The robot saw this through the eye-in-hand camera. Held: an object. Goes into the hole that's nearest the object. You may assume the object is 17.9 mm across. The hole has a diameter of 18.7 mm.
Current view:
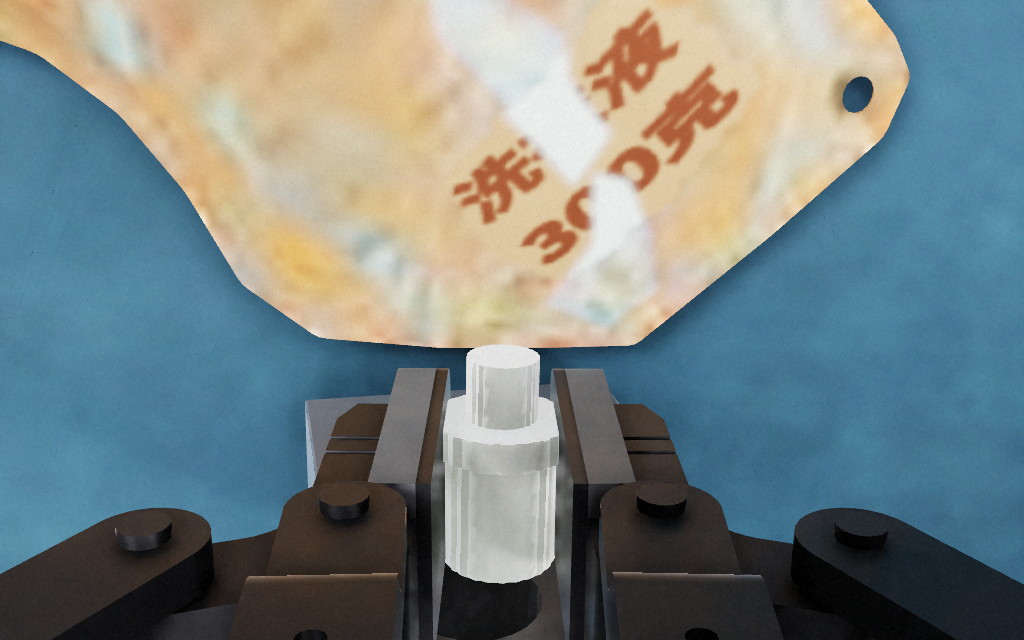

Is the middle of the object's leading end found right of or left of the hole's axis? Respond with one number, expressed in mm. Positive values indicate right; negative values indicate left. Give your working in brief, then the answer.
Leading end at (498, 557), hole at (474, 598)
Gap along the axis ≈ 10.1 mm
Pushed straight in, it lands at (496, 621)
Its miss has a component of 22.7 px right
Scale that way ≈ 7.35 px/mm
Offset = 22.7 / 7.35 = 3.1 mm
Final answer: 3.1
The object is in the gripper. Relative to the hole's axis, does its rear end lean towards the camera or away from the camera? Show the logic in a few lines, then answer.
If it were straight, the object would be seen about 56° from end-on
It's seen about 61° from end-on
Its rear end leans 61 - 56 = 5° away from the camera, so its leading end points towards the camera
Final answer: away
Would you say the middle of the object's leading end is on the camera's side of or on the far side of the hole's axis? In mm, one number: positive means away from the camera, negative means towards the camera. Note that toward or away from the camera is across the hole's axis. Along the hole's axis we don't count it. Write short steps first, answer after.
Leading end at (498, 557), hole at (474, 598)
Gap along the axis ≈ 10.1 mm
Pushed straight in, it lands at (496, 621)
Its miss has a component of 22.6 px towards the camera
Scale that way ≈ 4.45 px/mm
Offset = 22.6 / 4.45 = 5.1 mm
Final answer: -5.1
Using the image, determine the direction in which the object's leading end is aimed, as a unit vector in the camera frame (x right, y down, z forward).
[-0.03, 0.95, 0.30]
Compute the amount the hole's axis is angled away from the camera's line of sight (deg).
54
